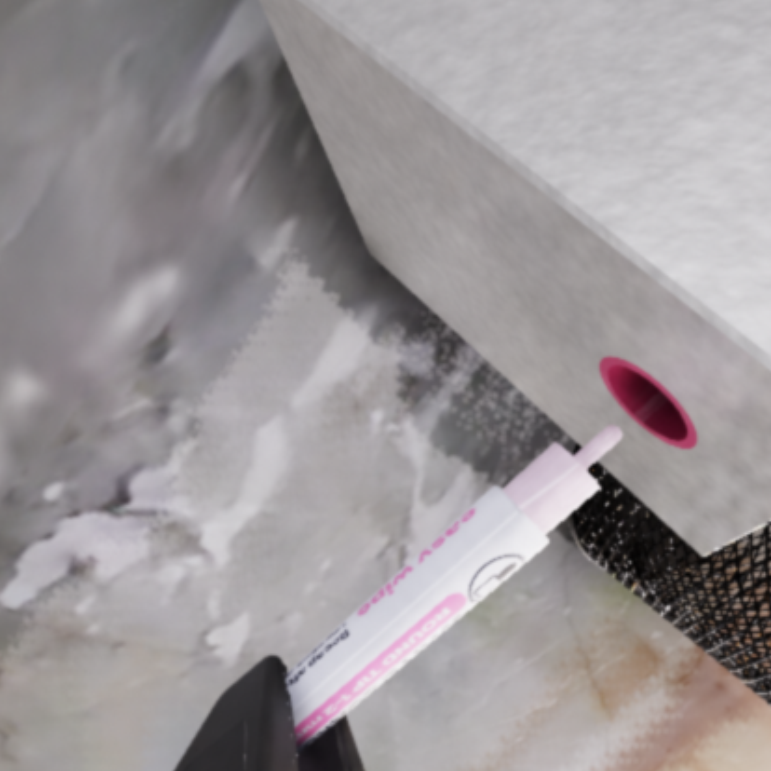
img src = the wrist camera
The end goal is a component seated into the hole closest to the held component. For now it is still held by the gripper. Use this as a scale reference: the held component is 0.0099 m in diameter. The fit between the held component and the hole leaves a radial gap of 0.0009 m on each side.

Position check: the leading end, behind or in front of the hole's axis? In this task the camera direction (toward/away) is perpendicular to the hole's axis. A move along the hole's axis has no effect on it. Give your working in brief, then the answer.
Leading end at [619, 427], hole at [646, 403]
Gap along the axis ≈ 3.2 mm
Pushed straight in, it lands at [641, 408]
Its miss has a component of 6.4 px away from the viewer
Scale that way ≈ 3.02 px/mm
Offset = 6.4 / 3.02 = 2.1 mm
Answer: Behind

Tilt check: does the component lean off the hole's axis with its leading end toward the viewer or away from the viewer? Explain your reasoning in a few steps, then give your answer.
If it were straight, the component would be seen about 75° from end-on
It's seen about 81° from end-on
Its rear end leans 81 - 75 = 6° away from the viewer, so its leading end points toward the viewer
Answer: Toward

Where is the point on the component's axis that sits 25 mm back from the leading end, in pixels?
[458, 569]

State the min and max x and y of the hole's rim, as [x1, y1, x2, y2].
[607, 365, 687, 440]

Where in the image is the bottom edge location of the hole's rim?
[684, 439]

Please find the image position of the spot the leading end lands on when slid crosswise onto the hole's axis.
[623, 423]

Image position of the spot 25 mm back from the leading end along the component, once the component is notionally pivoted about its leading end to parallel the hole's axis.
[458, 572]
